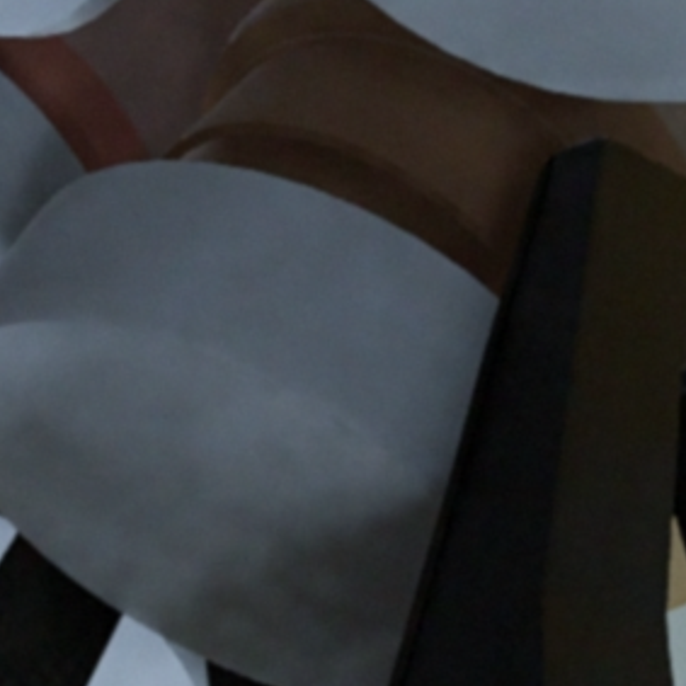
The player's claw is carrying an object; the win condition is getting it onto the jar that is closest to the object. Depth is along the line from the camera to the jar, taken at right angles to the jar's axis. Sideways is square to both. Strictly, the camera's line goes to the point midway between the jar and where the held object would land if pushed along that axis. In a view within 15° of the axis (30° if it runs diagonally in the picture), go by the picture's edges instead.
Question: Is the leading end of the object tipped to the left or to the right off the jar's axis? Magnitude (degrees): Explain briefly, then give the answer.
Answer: Leading end at [300, 383]
10 mm back along its center line: [243, 491]
If it were straight, that would be at [225, 479]
The difference has a component of 21.5 px to the right
At about 14.11 px/mm, that's 21.5 / 14.11 = 1.5 mm
Its rear end leans asin(1.5 / 10) = 9° that way, so its leading end points to the left
Final answer: left, 9°
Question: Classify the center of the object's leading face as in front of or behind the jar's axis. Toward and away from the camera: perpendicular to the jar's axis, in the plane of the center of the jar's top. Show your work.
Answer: Leading end at [300, 383], jar at [346, 332]
Gap along the axis ≈ 7.7 mm
Pushed straight on, it lands at [351, 317]
Its miss has a component of 14.8 px toward the viewer
Scale that way ≈ 7.09 px/mm
Offset = 14.8 / 7.09 = 2.1 mm
Final answer: in front
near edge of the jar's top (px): [451, 198]
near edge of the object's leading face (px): [420, 227]
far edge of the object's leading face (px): [216, 492]
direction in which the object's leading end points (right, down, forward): [0.38, -0.67, 0.64]
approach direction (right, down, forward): [0.51, -0.59, 0.63]
